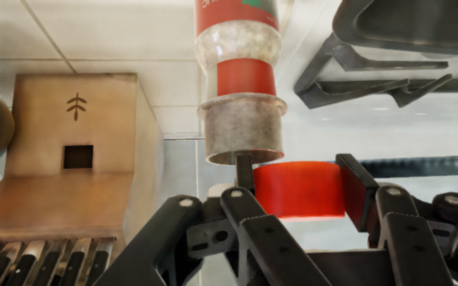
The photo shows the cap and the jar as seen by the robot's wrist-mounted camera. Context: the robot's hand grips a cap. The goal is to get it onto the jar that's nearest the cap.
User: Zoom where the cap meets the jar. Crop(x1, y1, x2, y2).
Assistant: crop(160, 10, 420, 270)
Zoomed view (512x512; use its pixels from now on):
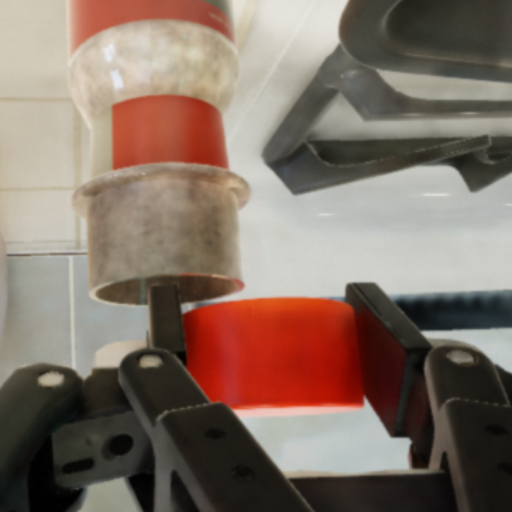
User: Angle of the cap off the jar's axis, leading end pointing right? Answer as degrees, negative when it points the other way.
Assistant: 1
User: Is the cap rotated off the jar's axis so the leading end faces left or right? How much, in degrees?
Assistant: 1° right
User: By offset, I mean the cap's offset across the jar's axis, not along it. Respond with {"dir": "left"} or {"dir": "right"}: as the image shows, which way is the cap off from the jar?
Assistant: {"dir": "right"}
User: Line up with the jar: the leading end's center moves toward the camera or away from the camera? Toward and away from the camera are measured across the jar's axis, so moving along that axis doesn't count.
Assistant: toward
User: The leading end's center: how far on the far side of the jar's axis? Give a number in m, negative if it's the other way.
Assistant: 0.008
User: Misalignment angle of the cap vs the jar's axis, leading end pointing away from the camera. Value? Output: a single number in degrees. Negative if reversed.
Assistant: 2
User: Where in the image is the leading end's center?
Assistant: (263, 315)
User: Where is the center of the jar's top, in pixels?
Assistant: (166, 291)
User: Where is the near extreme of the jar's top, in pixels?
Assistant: (159, 274)
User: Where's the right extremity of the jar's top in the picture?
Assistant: (245, 286)
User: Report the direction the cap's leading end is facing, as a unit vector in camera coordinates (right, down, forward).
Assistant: [-0.03, -0.96, 0.27]
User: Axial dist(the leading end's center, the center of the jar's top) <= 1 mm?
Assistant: no
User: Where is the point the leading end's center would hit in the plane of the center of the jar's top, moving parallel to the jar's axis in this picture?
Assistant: (261, 291)
